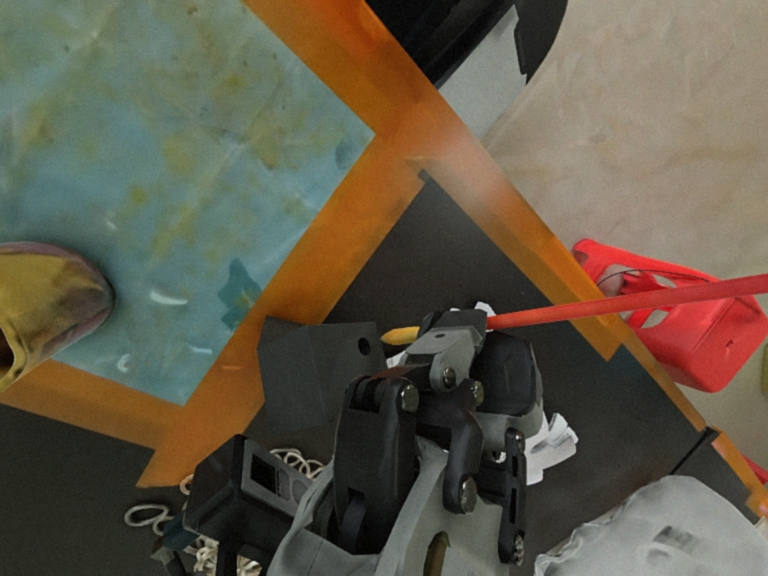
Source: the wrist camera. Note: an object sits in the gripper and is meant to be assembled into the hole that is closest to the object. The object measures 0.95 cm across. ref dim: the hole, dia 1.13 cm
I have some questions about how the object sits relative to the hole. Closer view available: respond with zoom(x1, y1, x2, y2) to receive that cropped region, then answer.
zoom(330, 280, 430, 380)
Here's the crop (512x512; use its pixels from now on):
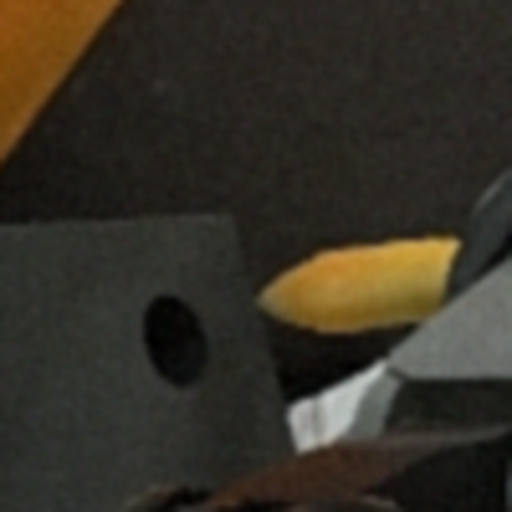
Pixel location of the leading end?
(257, 302)
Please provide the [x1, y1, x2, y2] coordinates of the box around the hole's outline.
[142, 294, 207, 388]
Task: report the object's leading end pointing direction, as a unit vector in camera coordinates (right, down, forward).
[-0.79, 0.21, 0.57]
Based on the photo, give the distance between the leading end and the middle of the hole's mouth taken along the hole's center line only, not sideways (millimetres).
6
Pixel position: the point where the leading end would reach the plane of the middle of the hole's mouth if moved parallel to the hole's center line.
(220, 316)
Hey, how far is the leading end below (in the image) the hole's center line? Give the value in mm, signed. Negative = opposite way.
-1
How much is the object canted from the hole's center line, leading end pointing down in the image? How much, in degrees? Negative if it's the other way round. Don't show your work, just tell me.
-10
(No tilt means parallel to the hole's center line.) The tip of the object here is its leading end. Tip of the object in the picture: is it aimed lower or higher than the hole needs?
higher
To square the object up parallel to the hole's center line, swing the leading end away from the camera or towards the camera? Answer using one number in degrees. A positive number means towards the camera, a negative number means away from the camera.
3
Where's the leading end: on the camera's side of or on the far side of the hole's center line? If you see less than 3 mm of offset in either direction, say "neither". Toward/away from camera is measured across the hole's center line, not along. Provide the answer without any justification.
far side
